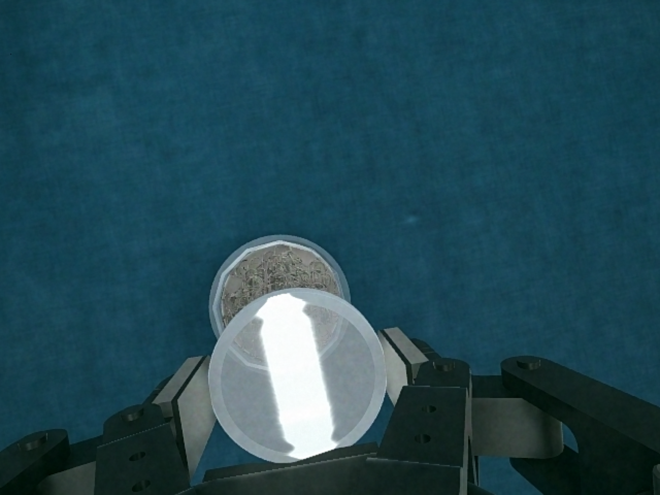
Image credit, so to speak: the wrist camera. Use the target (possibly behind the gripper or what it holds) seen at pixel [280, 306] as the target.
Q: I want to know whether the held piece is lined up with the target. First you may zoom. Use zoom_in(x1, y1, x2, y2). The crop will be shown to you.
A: zoom_in(80, 140, 430, 490)
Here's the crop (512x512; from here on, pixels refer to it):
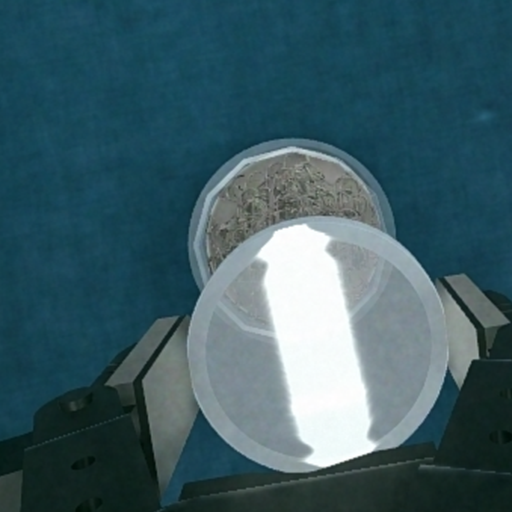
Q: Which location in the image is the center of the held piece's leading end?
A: (320, 339)
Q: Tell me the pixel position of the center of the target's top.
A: (292, 243)
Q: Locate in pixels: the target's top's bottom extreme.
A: (292, 341)
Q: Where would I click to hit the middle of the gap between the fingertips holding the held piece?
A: (320, 339)
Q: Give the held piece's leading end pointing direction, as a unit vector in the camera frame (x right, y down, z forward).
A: [-0.09, -0.08, 0.99]
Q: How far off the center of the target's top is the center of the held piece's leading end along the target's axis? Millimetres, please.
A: Can't tell exactly from nearly end-on: roughly 12 to 29 mm. A look from the side would help.
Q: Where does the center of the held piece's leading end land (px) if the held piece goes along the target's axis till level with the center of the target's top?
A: (320, 317)
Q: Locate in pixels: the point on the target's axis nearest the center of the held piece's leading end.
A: (288, 254)
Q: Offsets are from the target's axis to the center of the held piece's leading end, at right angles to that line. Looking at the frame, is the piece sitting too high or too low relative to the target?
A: Too low
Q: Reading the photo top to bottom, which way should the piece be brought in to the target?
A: Toward the top
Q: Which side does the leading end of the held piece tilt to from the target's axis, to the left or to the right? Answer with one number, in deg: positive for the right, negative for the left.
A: -1
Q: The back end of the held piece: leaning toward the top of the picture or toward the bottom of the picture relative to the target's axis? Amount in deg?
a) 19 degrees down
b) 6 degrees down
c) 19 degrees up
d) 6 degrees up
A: b
